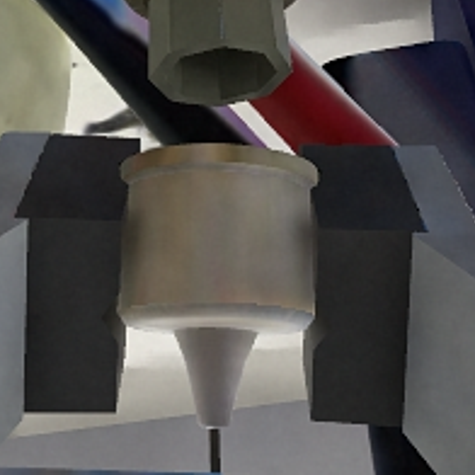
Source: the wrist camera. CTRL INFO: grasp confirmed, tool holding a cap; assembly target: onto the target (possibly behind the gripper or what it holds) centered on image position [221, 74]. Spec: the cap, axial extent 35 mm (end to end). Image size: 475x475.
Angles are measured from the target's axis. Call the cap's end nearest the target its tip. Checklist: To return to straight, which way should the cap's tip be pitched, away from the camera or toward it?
The tip should be pitched 6° away from the camera.

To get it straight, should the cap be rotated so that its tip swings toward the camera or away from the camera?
Away from the camera

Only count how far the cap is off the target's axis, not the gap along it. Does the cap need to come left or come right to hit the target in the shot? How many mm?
Right, 0.9 mm

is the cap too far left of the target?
yes

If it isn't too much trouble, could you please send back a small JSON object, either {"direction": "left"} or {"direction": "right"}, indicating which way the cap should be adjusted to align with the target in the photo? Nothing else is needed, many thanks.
{"direction": "right"}

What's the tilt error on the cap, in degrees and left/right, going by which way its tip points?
5° right

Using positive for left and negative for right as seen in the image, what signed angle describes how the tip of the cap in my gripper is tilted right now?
-5°

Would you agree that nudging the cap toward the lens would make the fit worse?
No

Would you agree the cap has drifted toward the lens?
No

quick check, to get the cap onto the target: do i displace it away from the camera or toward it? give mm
toward the camera, 9.8 mm
